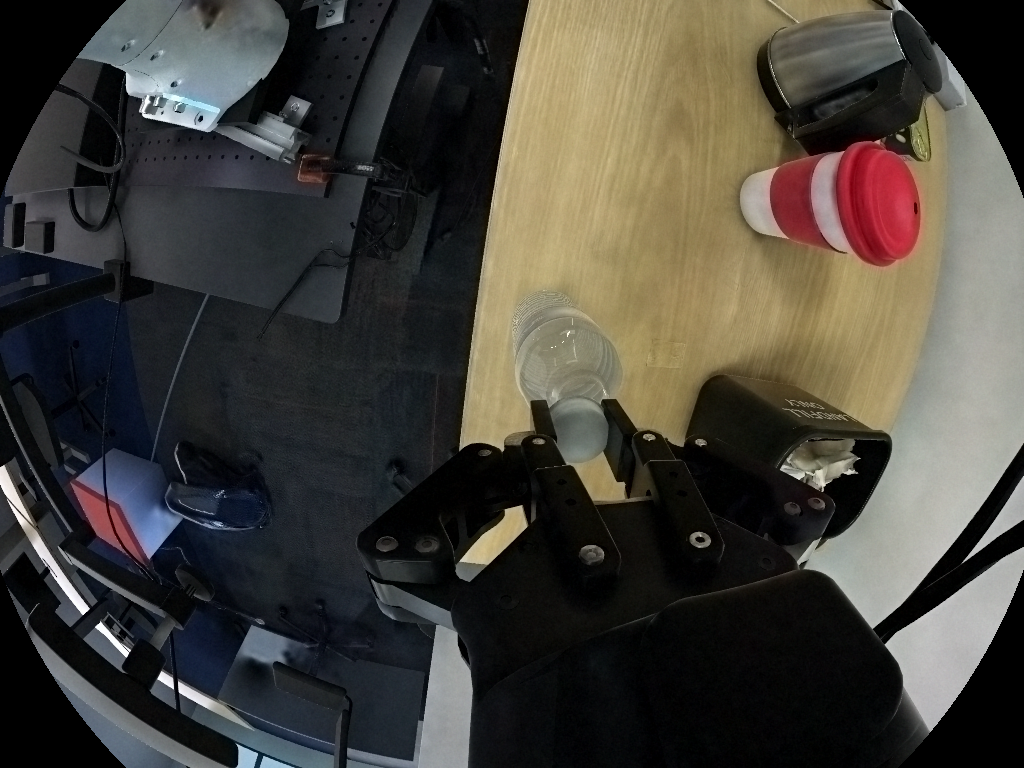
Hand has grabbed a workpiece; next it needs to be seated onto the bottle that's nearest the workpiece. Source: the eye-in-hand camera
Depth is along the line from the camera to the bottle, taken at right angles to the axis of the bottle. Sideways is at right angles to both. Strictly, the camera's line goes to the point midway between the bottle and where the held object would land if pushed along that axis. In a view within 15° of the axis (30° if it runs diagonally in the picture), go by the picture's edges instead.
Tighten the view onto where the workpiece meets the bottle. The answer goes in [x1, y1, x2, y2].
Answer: [520, 350, 670, 500]
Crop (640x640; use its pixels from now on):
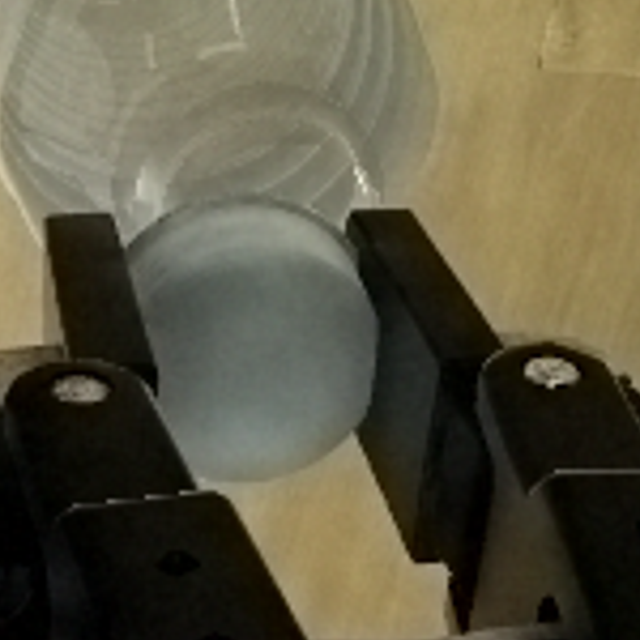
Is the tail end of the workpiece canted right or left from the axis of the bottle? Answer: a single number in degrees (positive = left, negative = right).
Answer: 0
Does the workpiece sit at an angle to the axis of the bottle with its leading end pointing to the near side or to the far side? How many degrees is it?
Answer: 0 degrees
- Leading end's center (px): (234, 318)
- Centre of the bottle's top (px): (266, 220)
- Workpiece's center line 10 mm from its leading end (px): (250, 365)
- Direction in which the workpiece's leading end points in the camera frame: [-0.02, -0.37, 0.93]
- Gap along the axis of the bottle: 19.5 mm
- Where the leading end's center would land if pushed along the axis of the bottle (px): (205, 239)
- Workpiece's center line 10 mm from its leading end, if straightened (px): (250, 365)
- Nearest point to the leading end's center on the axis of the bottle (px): (300, 297)
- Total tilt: 0 degrees
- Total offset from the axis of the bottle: 7.4 mm
